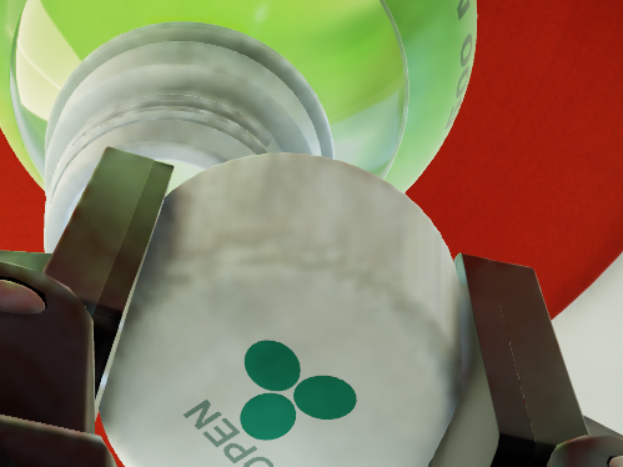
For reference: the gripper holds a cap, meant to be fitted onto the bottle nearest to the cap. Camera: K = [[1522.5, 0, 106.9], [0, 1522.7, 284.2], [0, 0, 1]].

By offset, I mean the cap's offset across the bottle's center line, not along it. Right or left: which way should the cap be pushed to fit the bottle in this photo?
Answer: It should be pushed to the left.
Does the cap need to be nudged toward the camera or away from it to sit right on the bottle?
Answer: Away from it
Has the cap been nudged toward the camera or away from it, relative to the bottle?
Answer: Toward it
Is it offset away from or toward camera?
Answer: Toward
